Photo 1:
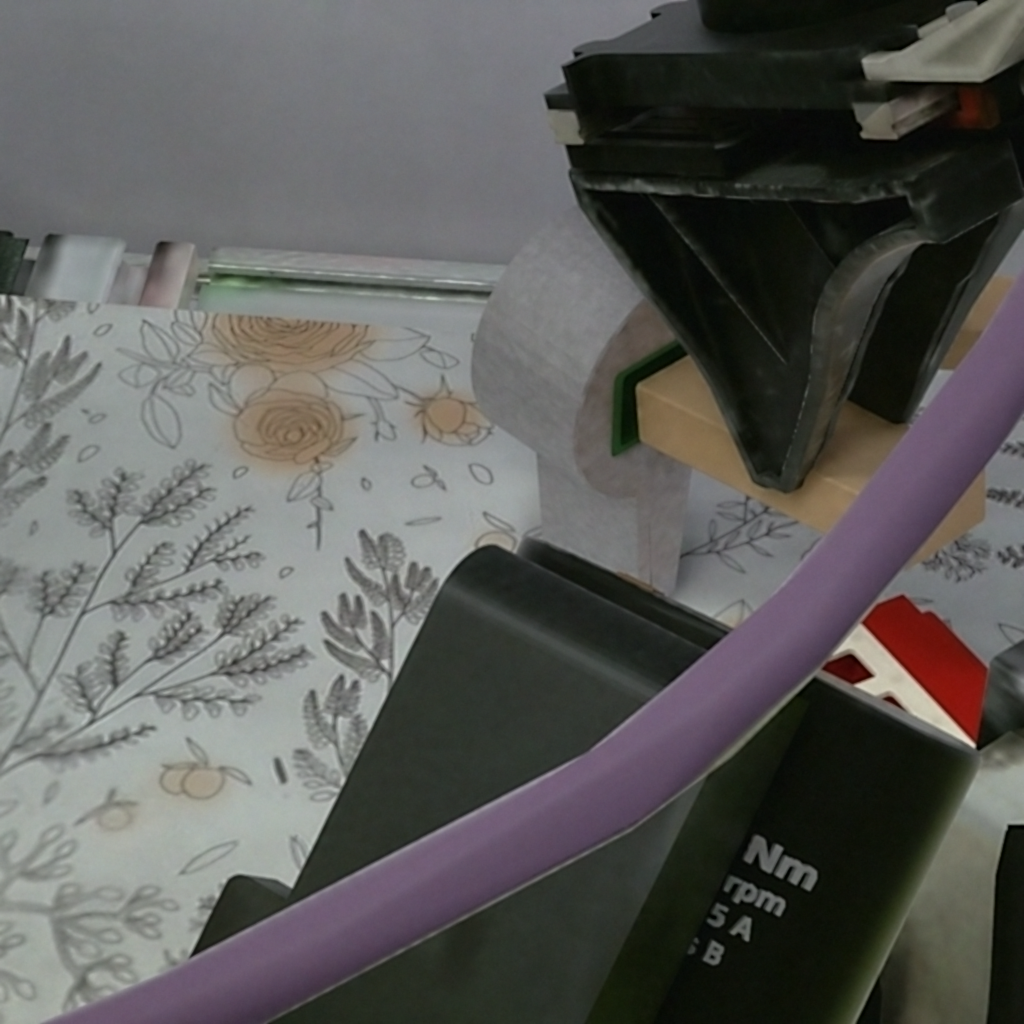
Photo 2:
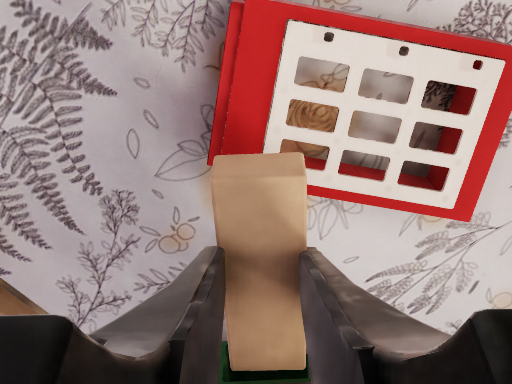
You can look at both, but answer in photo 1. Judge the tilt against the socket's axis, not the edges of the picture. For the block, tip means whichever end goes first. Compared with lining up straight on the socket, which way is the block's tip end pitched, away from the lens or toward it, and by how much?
Away from the lens, 8°

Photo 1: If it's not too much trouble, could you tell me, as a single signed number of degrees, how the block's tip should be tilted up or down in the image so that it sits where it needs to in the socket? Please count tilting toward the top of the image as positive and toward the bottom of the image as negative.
+6°

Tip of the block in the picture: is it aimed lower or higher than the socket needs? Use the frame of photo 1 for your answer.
lower

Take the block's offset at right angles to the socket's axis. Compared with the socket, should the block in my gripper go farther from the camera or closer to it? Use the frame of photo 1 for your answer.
It should go farther from the camera.
